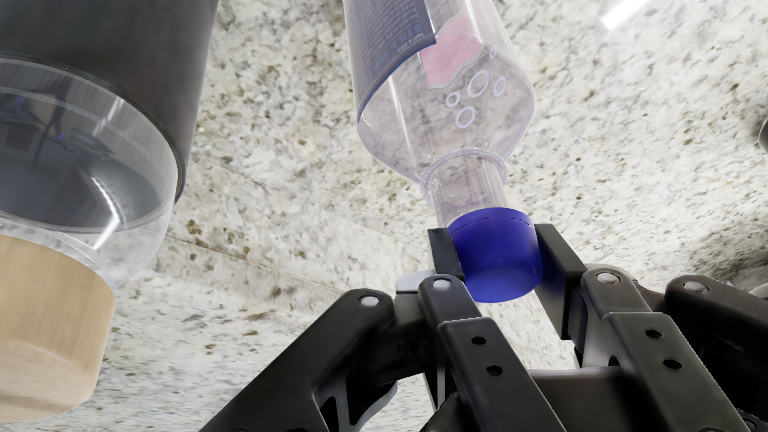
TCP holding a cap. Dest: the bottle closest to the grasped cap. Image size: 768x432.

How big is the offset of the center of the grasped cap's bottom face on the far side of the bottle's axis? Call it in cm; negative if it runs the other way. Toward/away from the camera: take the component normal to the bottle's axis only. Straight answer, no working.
+0.2

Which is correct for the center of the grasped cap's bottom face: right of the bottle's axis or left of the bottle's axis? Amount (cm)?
0.3 cm right

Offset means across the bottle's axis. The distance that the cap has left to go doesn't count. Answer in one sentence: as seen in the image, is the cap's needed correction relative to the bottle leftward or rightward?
Its needed correction is leftward.

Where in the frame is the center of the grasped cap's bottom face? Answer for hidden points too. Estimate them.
(488, 233)

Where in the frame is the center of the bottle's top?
(476, 227)

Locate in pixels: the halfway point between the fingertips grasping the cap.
(486, 251)

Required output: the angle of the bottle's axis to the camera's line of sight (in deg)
56

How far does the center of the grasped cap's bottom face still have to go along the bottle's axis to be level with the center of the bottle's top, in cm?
0.2 cm

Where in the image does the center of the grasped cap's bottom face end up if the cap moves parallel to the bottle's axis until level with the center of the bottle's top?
(486, 228)

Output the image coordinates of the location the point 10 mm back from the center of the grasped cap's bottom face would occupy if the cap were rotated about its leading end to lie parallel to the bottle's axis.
(495, 258)

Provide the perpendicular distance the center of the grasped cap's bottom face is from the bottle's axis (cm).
0.4
